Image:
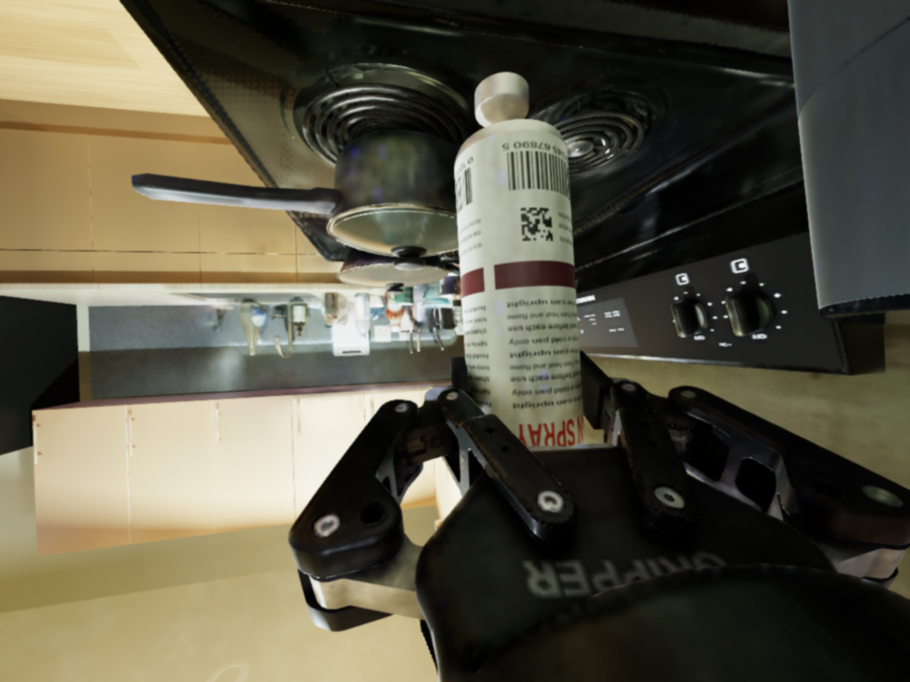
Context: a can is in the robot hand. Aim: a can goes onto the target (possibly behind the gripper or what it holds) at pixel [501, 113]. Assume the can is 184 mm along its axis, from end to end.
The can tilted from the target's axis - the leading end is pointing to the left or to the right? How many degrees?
1 deg left

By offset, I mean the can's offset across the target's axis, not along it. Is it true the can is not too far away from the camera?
Yes

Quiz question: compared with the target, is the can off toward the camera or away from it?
Toward it

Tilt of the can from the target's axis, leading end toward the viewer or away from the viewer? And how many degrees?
0 deg

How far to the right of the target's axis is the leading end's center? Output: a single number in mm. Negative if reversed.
2.6

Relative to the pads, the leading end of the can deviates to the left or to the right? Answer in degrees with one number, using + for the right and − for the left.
0
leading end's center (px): (508, 153)
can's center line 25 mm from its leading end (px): (511, 205)
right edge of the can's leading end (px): (563, 145)
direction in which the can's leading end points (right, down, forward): [-0.06, -1.00, 0.01]
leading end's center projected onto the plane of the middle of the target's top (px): (507, 110)
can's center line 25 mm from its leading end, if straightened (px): (510, 205)
